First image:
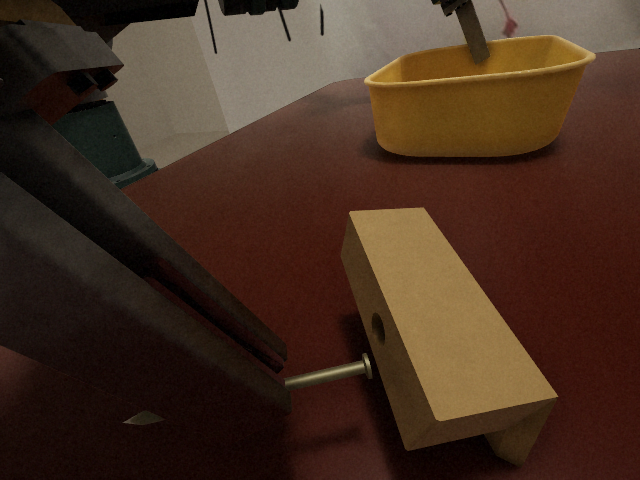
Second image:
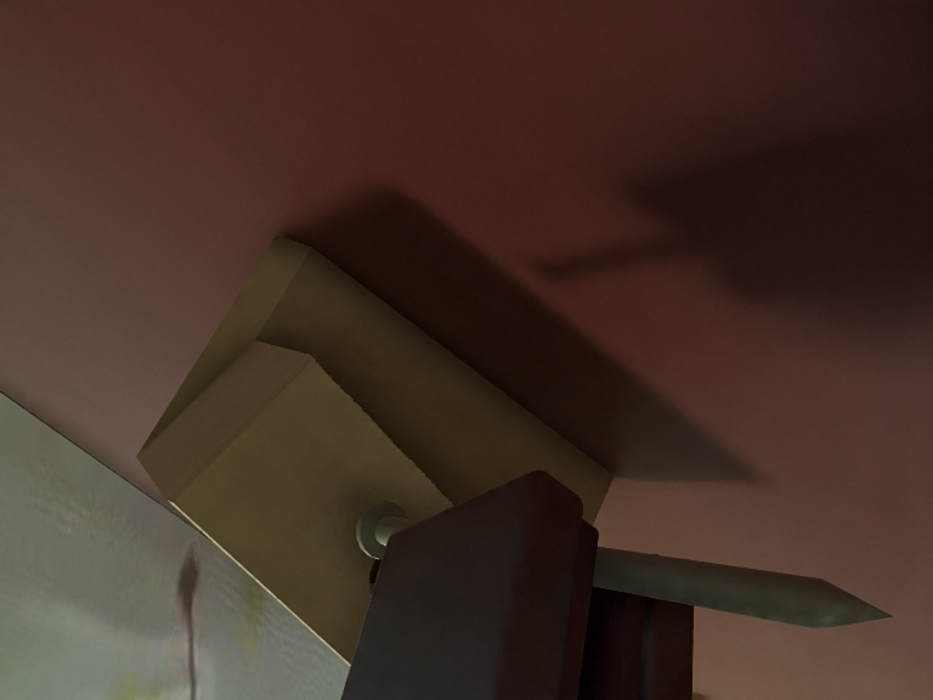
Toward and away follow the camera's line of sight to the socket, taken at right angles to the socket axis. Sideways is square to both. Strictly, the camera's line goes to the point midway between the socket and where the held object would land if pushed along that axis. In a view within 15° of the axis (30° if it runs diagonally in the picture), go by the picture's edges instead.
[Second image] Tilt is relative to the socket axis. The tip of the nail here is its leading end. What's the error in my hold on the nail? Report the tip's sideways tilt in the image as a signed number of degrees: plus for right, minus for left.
-9°
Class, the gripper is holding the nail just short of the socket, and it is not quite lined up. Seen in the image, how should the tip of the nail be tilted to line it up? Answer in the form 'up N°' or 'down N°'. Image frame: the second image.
up 7°
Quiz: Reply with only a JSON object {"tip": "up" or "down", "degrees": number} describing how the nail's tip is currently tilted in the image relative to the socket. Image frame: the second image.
{"tip": "down", "degrees": 7}
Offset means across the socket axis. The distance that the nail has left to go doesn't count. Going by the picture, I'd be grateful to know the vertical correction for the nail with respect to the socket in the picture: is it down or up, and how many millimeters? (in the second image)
Down, 7.0 mm
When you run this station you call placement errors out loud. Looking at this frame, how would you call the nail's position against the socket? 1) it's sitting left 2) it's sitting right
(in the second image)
1
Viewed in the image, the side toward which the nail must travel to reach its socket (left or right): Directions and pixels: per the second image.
Right
